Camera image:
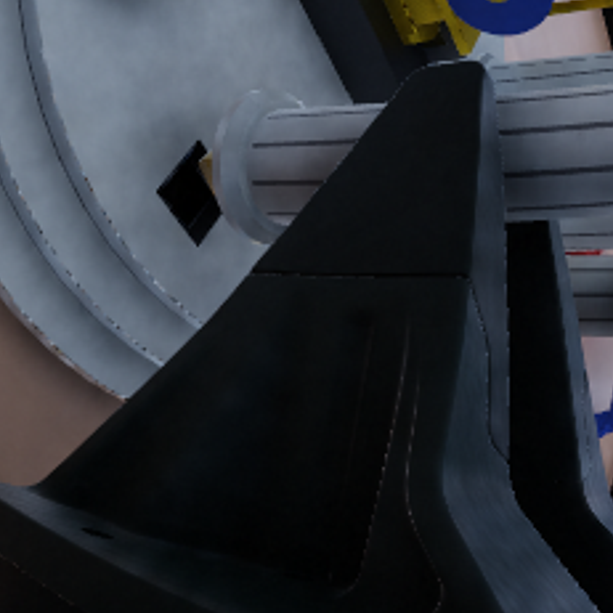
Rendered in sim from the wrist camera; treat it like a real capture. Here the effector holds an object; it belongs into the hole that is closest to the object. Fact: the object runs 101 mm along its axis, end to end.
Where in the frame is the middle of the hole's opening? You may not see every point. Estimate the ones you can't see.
[198, 192]

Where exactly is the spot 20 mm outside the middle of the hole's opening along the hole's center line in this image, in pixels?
[273, 195]

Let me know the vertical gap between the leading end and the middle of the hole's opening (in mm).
9.8

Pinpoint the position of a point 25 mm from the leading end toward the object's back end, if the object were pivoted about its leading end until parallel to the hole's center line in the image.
[323, 167]

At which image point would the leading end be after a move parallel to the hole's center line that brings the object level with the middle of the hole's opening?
[181, 168]

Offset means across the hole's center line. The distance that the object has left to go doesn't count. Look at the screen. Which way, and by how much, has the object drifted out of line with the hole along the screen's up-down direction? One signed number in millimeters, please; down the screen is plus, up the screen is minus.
-4.8 mm

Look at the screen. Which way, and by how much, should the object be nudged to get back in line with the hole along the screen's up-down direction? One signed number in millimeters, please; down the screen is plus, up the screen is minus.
+4.8 mm

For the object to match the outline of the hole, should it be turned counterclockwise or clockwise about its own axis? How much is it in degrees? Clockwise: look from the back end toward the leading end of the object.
9° counterclockwise

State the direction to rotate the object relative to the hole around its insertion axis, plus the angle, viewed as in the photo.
counterclockwise, 9°

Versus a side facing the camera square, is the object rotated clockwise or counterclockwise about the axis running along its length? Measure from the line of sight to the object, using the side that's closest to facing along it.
Counterclockwise

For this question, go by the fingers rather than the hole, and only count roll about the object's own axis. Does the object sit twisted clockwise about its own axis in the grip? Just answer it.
Yes

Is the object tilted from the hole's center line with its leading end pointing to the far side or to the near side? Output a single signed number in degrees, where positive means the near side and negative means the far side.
0

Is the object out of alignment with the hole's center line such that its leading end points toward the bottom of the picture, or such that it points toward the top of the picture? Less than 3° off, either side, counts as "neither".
neither

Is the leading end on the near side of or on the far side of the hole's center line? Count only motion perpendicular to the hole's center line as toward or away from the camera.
Near side

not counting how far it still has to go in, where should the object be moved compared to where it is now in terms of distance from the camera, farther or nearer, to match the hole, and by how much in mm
farther, 4.4 mm
